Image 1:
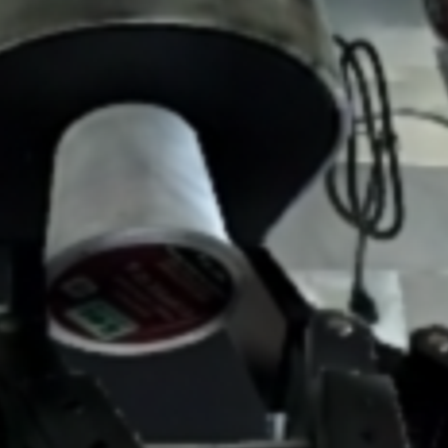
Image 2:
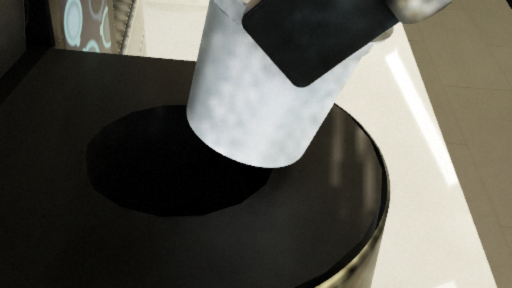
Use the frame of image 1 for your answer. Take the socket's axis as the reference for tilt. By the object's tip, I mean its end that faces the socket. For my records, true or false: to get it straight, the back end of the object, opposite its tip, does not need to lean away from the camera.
False
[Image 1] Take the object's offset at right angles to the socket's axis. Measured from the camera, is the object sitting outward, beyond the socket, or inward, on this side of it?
Inward
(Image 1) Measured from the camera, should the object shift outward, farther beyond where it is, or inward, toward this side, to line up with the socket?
Outward
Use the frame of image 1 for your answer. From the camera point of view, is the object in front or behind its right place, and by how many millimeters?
In front, 18.4 mm
